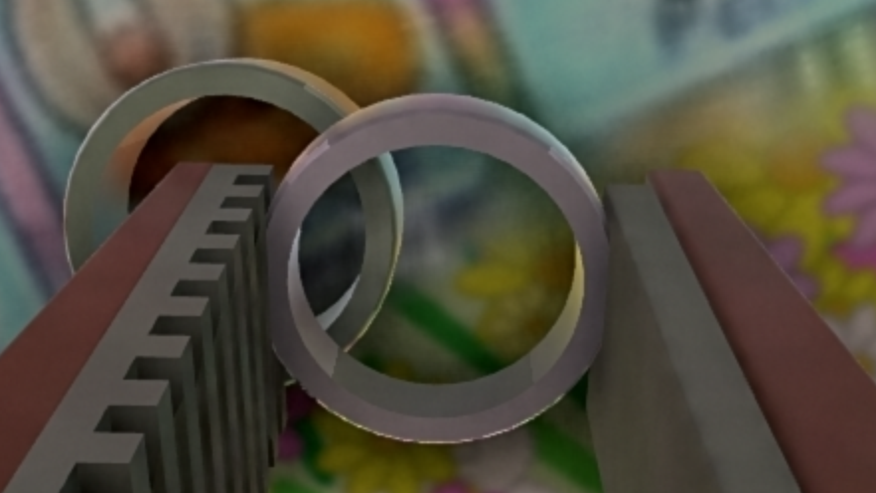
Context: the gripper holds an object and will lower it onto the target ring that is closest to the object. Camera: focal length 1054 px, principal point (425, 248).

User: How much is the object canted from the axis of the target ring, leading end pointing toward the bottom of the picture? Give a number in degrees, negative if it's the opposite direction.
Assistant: -9
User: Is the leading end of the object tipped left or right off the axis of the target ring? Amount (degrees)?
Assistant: 0 degrees
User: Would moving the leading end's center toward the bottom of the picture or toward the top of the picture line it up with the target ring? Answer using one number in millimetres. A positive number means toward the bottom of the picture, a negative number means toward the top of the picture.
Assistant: -1.5
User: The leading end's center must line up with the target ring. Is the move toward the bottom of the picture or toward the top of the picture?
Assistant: up
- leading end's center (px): (436, 261)
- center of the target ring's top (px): (228, 233)
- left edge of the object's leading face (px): (265, 260)
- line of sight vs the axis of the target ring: 17 degrees
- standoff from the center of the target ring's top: 2.1 mm
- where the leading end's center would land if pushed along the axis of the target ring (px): (437, 254)
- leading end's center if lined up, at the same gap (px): (221, 238)
